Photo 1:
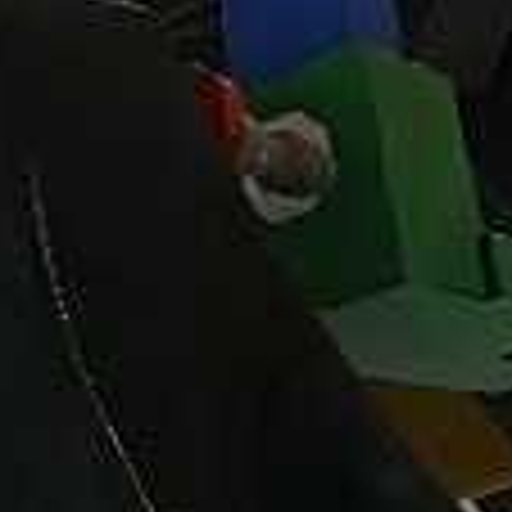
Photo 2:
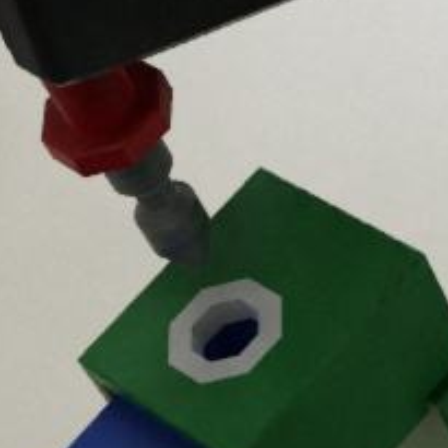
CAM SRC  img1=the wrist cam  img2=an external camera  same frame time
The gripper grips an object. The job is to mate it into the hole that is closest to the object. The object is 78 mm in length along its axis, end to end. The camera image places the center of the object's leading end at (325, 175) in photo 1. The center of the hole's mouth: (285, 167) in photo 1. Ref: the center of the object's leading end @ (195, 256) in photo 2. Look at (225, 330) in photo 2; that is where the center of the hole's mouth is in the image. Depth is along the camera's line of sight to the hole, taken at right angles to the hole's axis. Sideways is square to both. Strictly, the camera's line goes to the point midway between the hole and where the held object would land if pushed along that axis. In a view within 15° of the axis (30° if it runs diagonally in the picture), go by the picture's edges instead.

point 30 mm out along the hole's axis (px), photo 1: (73, 95)
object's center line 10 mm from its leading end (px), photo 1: (258, 154)
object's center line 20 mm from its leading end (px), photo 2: (107, 114)
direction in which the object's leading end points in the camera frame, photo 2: [0.36, 0.56, 0.75]
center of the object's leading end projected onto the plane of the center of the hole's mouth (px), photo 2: (207, 275)
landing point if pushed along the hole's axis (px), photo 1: (343, 180)
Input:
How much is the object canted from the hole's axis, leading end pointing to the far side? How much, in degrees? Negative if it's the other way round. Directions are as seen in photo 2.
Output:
1
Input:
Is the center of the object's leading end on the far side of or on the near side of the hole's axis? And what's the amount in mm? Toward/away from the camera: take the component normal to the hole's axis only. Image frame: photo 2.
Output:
far side, 7 mm
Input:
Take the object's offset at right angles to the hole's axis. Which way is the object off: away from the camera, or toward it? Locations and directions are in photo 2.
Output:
away
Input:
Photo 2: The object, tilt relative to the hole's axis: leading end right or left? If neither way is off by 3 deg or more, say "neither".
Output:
neither
